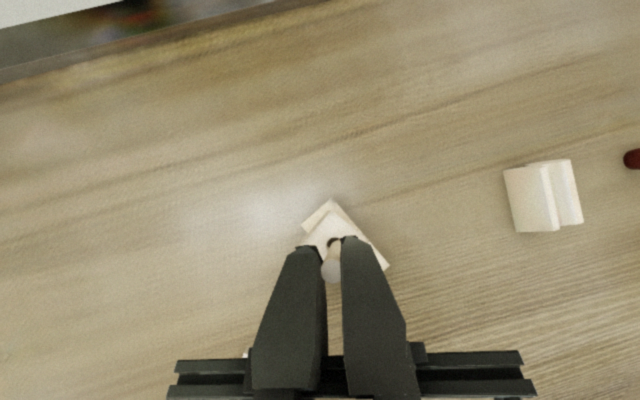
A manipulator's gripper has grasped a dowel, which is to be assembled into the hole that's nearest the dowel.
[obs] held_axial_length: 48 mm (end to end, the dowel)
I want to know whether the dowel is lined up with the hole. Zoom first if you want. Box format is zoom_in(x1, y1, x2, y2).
zoom_in(310, 190, 410, 290)
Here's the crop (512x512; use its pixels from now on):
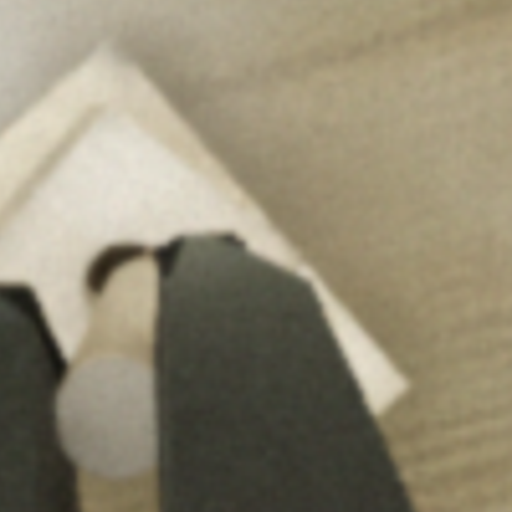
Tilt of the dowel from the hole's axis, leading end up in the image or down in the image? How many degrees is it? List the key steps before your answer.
Leading end at (145, 299)
30 mm back along its center line: (128, 363)
If it were straight, that would be at (181, 358)
The difference has a component of 5.0 px down in the image
At about 11.51 px/mm, that's 5.0 / 11.51 = 0.4 mm
Its back end leans asin(0.4 / 30) = 1° that way, so its leading end points up in the image
So: Up, 1 degree
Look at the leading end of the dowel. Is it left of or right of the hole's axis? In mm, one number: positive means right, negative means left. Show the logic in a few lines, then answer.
Leading end at (145, 299), hole at (127, 284)
Gap along the axis ≈ 4.0 mm
Pushed straight in, it lands at (142, 293)
Its miss has a component of 14.5 px right
Scale that way ≈ 8.79 px/mm
Offset = 14.5 / 8.79 = 1.6 mm
So: 1.6
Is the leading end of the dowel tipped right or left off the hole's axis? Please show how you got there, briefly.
Leading end at (145, 299)
30 mm back along its center line: (128, 363)
If it were straight, that would be at (181, 358)
The difference has a component of 52.6 px left
At about 11.42 px/mm, that's 52.6 / 11.42 = 4.6 mm
Its back end leans asin(4.6 / 30) = 9° that way, so its leading end points right
So: Right
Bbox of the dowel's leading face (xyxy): [103, 257, 187, 341]
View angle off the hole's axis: 10 degrees
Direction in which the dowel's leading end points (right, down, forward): [0.12, 0.01, 0.99]
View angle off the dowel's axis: 11 degrees
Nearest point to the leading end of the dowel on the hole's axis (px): (130, 290)
